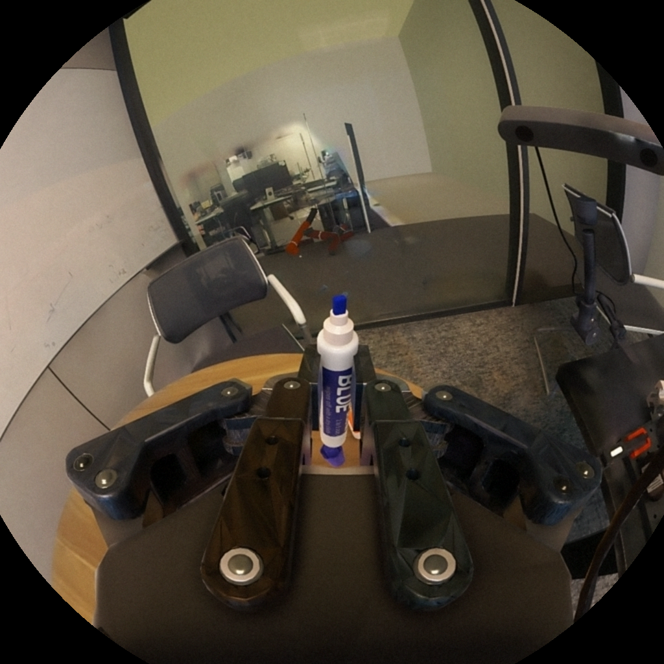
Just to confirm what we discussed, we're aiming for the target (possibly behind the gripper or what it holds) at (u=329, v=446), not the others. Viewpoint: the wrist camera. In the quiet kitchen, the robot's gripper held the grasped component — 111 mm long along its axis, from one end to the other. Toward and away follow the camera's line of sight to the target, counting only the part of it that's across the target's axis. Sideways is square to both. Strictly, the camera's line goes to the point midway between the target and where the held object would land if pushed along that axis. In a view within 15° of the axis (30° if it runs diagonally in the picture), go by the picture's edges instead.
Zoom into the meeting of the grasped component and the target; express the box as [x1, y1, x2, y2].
[300, 400, 400, 500]
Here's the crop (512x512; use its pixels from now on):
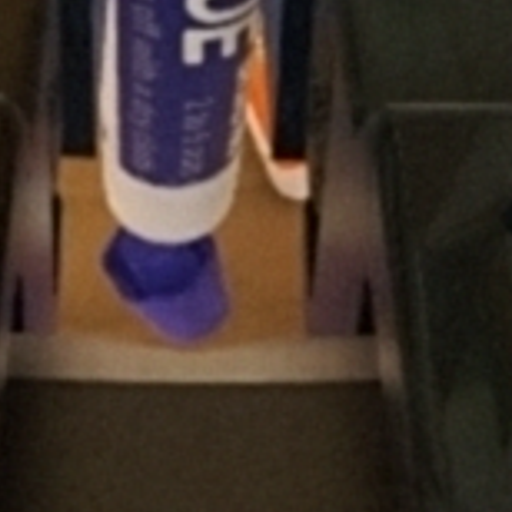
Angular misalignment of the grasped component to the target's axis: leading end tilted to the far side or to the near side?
far side
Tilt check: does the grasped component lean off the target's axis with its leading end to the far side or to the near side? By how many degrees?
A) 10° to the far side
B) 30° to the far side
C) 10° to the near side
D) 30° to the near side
A
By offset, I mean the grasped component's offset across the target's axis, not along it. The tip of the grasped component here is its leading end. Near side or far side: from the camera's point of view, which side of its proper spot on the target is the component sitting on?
Near side
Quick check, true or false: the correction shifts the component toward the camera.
False
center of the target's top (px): (148, 238)
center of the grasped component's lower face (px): (169, 187)
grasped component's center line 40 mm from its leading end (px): (177, 27)
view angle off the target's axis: 30°
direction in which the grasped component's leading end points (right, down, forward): [-0.02, 0.75, 0.66]
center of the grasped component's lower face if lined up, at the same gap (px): (72, 114)
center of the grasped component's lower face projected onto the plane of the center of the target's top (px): (234, 304)
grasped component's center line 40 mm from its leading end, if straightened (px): (79, 19)
